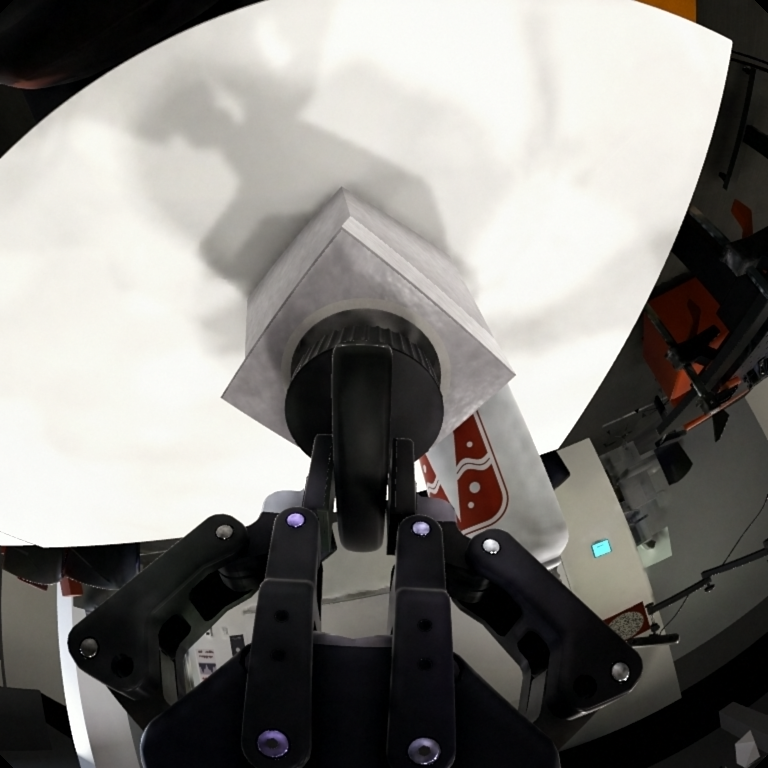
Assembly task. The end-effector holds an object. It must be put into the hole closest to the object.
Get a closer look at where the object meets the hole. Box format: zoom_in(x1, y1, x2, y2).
zoom_in(200, 260, 530, 590)
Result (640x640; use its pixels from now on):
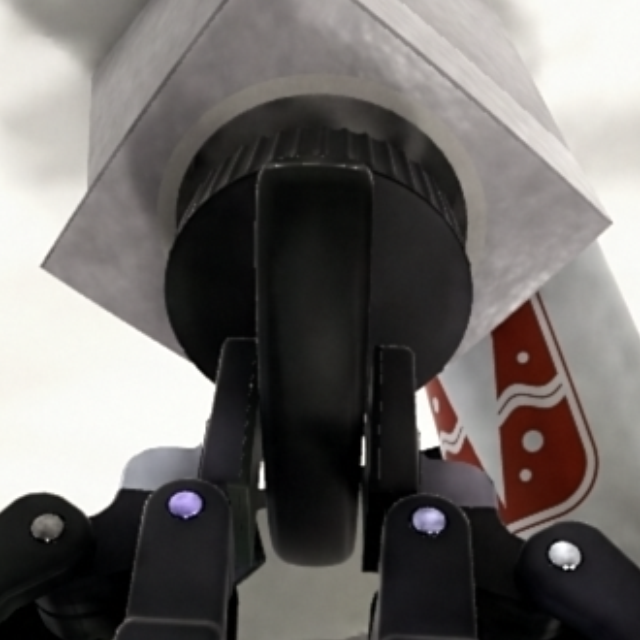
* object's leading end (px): (320, 256)
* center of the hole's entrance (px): (320, 233)
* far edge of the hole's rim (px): (311, 346)
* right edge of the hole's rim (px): (465, 245)
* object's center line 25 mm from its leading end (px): (317, 314)
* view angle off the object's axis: 30 degrees
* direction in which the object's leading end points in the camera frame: [-0.02, -0.48, 0.88]
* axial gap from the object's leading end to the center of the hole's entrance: 2.5 mm
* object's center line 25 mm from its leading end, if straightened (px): (315, 319)
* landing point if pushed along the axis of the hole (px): (320, 250)
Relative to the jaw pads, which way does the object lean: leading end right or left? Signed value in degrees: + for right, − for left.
-1
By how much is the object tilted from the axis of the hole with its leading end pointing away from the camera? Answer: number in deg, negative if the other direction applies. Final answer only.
3
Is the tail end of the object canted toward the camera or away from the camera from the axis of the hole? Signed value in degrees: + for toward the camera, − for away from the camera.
3
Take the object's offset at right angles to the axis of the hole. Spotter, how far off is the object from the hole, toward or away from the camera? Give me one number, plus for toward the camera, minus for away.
-5.0 mm
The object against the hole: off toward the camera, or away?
away
